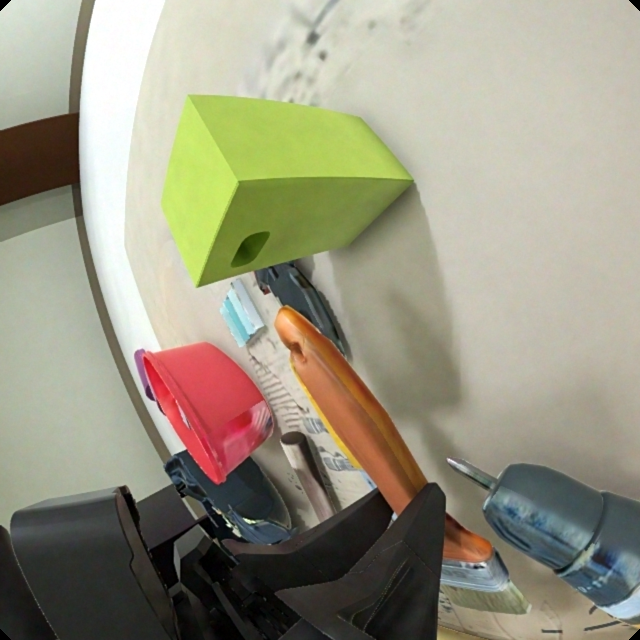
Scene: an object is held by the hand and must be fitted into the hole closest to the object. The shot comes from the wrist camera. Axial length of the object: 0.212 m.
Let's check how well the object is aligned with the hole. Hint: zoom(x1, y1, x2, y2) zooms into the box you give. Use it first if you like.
zoom(140, 160, 460, 480)
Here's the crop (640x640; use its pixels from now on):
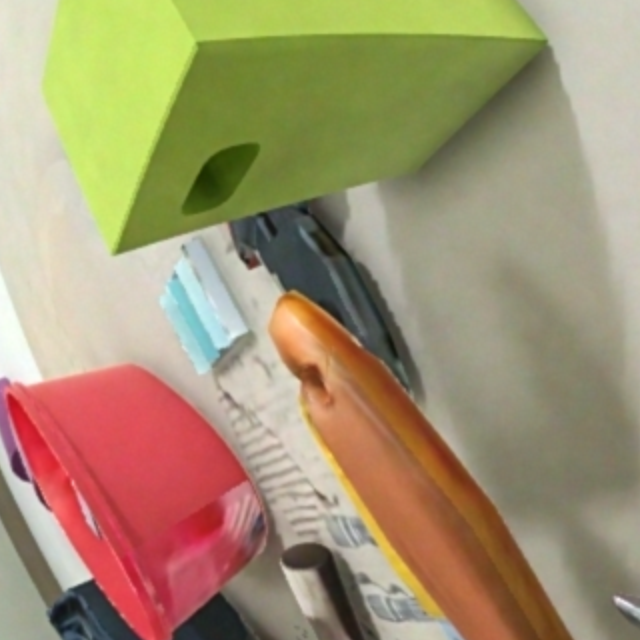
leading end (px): (282, 296)
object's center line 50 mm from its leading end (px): (424, 510)
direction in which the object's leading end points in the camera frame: [-0.55, -0.83, 0.06]
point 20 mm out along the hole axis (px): (266, 266)
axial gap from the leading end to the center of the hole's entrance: 25.2 mm
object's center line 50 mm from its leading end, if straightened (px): (412, 521)
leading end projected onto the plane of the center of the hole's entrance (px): (224, 192)
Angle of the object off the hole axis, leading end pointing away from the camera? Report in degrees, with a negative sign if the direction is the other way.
-3
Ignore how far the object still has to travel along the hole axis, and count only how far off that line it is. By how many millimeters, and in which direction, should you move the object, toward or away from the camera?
6.1 mm toward the camera
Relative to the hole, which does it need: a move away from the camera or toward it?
toward
